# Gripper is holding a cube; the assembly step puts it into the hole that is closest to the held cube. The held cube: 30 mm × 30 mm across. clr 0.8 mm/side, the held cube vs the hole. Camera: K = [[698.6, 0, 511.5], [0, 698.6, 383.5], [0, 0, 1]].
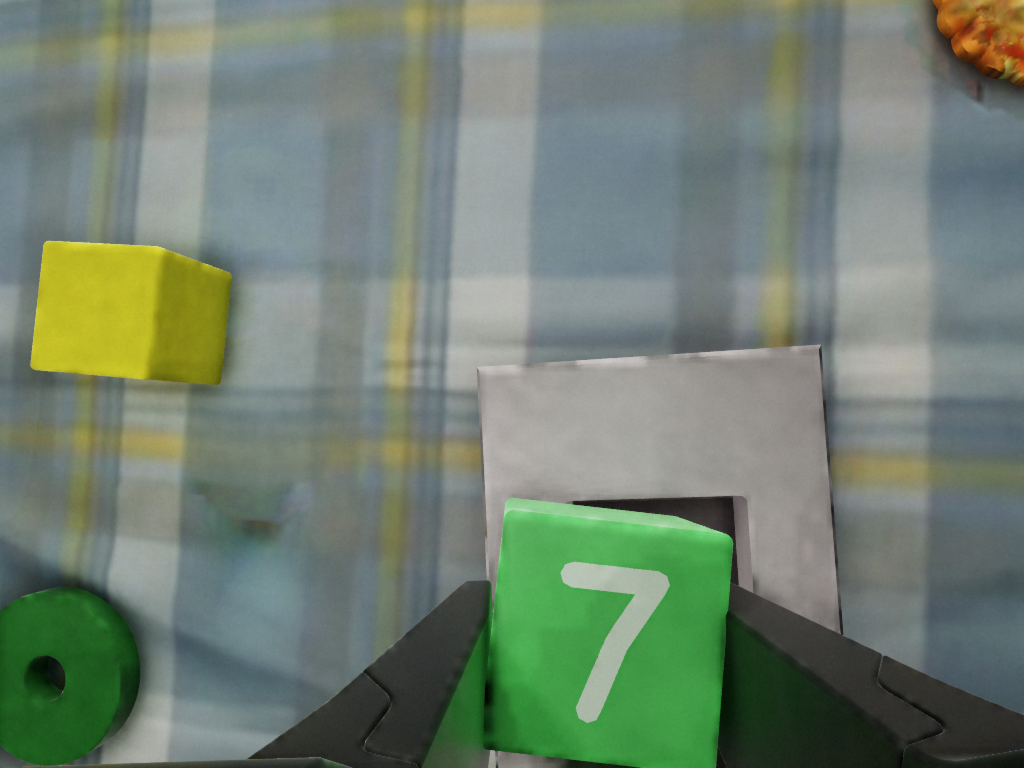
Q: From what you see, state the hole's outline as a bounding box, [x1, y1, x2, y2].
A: [563, 495, 759, 683]

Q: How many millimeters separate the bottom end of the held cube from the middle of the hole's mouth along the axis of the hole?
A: Can't tell exactly from nearly end-on: probably 2 to 16 mm. A side view would settle it.

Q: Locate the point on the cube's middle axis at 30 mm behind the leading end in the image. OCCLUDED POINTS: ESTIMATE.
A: (609, 642)

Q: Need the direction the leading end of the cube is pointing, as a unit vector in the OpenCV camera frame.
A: [0.00, 0.10, 0.99]

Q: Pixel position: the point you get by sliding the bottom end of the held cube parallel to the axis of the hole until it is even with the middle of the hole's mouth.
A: (586, 587)

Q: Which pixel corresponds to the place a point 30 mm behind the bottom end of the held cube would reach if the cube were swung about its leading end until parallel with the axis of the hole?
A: (568, 654)

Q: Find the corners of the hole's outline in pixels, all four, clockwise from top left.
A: (563, 501), (746, 495), (759, 683), (573, 681)

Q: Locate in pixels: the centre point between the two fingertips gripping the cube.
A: (578, 611)

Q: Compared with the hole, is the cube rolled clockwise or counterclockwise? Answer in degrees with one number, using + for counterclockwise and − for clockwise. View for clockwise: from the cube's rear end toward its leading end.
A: -9

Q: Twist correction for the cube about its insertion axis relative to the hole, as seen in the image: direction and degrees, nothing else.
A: counterclockwise 9°

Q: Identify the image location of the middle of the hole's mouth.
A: (658, 589)

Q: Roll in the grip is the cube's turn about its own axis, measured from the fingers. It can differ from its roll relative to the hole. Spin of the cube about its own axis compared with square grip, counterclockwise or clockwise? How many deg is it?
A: clockwise, 8 degrees

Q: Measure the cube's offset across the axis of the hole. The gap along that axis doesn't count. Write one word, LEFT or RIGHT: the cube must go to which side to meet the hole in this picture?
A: RIGHT

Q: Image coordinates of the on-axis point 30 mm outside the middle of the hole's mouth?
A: (667, 644)

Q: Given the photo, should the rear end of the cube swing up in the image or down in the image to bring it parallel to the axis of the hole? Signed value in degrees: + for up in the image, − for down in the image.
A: -3

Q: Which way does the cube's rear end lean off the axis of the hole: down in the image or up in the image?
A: up

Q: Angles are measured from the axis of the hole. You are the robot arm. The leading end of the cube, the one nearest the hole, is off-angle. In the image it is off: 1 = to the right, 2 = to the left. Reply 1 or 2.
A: 2

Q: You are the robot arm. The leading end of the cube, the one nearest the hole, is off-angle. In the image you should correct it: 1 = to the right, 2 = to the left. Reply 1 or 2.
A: 1

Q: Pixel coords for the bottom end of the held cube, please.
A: (584, 595)
